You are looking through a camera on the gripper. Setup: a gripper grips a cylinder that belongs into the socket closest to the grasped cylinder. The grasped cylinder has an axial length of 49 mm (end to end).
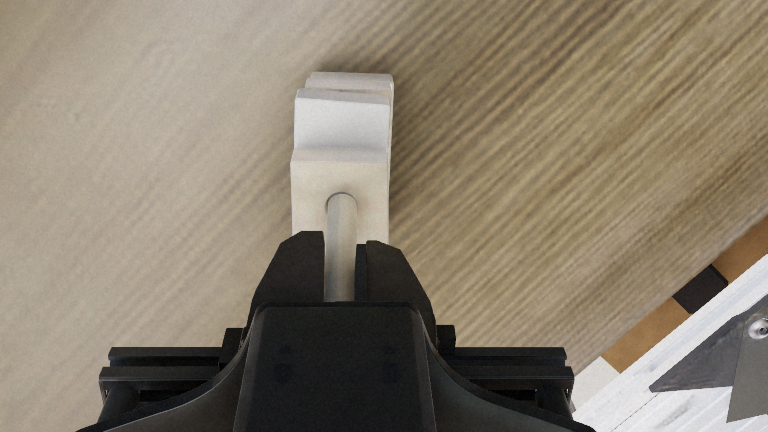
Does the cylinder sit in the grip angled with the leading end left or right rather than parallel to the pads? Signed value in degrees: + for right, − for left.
0
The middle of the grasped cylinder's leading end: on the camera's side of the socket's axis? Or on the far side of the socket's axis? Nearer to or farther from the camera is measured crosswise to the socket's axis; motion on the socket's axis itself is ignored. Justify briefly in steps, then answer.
Leading end at (342, 205), socket at (341, 207)
Gap along the axis ≈ 2.8 mm
Pushed straight in, it lands at (342, 202)
Its miss has a component of 4.9 px towards the camera
Scale that way ≈ 3.04 px/mm
Offset = 4.9 / 3.04 = 1.6 mm
Final answer: camera's side
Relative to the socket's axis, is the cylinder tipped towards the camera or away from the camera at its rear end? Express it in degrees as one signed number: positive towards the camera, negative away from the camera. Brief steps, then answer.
Leading end at (342, 205)
30 mm back along its center line: (340, 270)
If it were straight, that would be at (341, 245)
The difference has a component of 26.2 px away from the camera
At about 3.38 px/mm, that's 26.2 / 3.38 = 7.8 mm
Its rear end leans asin(7.8 / 30) = 15° that way, so its leading end points towards the camera
Final answer: -15
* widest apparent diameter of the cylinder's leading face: 29 px
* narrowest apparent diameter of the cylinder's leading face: 23 px
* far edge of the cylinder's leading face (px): (341, 217)
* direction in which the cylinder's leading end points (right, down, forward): [-0.03, -0.60, 0.80]
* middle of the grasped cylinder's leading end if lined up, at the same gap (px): (341, 210)
